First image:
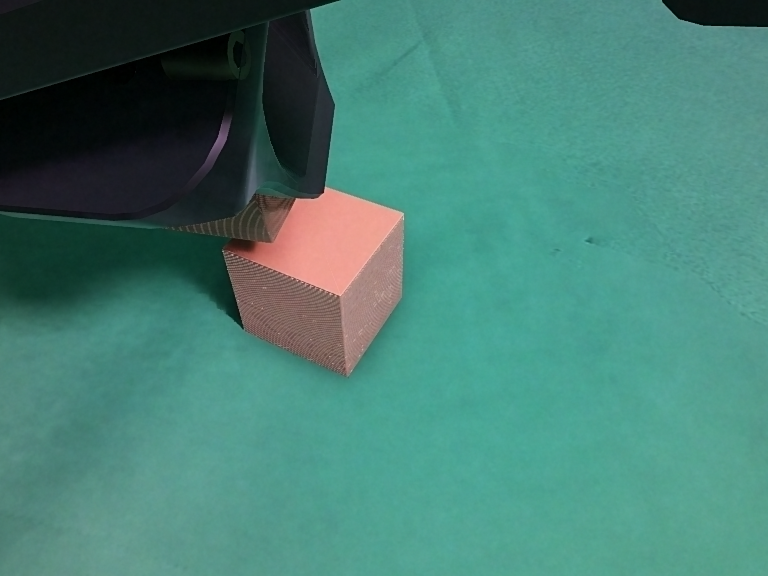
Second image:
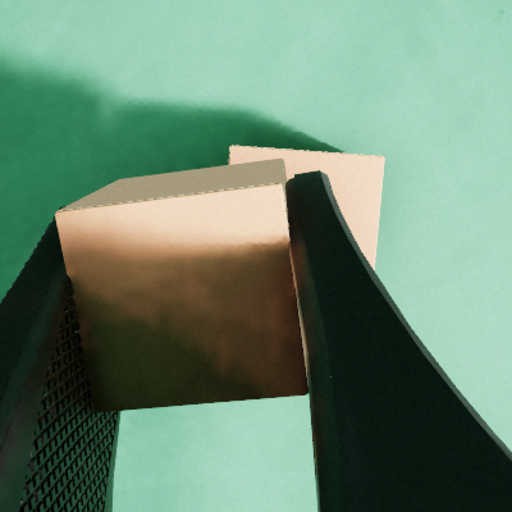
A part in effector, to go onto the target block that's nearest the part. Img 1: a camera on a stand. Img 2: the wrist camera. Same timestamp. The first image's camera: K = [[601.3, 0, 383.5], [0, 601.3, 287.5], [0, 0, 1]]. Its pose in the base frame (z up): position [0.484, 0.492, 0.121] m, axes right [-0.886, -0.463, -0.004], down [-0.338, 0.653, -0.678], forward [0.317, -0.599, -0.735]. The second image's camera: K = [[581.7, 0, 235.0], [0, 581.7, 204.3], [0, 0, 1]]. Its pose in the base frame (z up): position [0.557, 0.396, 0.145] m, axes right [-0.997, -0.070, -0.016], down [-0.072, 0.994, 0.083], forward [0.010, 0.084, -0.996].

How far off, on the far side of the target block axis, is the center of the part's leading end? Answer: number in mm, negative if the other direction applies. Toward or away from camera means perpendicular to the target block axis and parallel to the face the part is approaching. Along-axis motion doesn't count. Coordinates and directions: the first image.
7.9

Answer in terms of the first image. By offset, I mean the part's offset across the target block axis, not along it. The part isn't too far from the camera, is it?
Yes, it is.

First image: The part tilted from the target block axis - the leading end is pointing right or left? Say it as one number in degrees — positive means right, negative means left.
7

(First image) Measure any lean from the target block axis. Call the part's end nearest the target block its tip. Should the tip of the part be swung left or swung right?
It should be swung left.

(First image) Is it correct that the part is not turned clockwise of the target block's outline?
Yes

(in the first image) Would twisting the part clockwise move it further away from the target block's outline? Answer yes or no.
No

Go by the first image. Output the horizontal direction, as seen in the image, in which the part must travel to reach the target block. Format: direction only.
right

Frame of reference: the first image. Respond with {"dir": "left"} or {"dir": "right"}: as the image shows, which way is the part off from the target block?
{"dir": "left"}

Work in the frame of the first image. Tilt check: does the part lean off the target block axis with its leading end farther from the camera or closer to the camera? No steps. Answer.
farther

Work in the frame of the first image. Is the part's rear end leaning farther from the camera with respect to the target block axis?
no
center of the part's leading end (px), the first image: (235, 187)
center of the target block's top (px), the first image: (315, 229)
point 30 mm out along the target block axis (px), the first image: (301, 111)
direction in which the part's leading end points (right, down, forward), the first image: [0.12, 0.62, 0.78]
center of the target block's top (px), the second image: (301, 225)
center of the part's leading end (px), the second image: (211, 247)
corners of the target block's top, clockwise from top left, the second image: (229, 144), (386, 155), (372, 304), (218, 293)
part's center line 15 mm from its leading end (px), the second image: (199, 272)
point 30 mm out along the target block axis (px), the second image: (321, 249)
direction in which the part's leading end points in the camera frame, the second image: [0.09, -0.19, 0.98]
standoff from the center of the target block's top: 9.0 mm
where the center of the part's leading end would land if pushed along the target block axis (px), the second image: (213, 240)
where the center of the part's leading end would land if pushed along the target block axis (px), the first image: (242, 218)

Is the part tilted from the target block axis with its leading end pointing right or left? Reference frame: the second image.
right

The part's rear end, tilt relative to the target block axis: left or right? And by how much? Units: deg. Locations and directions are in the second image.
4° left
